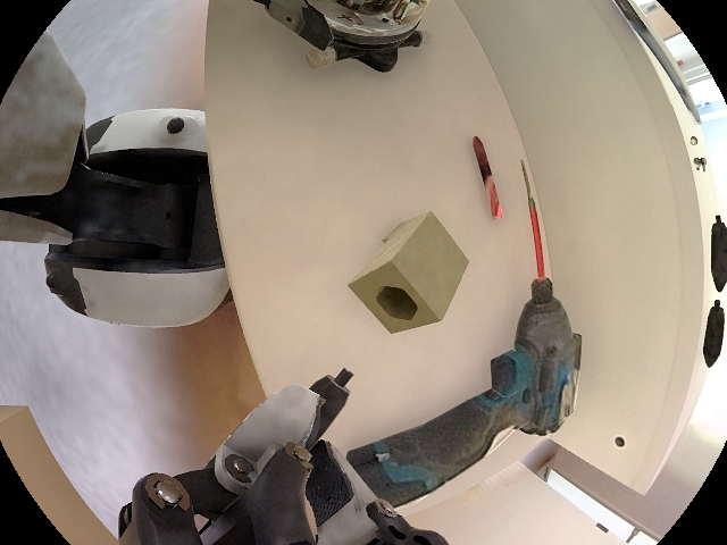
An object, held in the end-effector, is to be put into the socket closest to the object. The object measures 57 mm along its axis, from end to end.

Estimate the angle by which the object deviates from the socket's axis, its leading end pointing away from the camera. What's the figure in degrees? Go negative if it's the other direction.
-28
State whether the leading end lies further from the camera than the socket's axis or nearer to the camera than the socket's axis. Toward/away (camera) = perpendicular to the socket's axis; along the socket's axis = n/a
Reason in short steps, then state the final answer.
Leading end at [349, 371], socket at [396, 303]
Gap along the axis ≈ 35.0 mm
Pushed straight in, it lands at [388, 315]
Its miss has a component of 13.5 px further from the camera
Scale that way ≈ 1.27 px/mm
Offset = 13.5 / 1.27 = 10.6 mm
So: further
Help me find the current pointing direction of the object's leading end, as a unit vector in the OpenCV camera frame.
[0.61, -0.77, 0.18]
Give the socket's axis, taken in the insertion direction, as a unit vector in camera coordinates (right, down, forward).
[0.52, -0.58, 0.62]
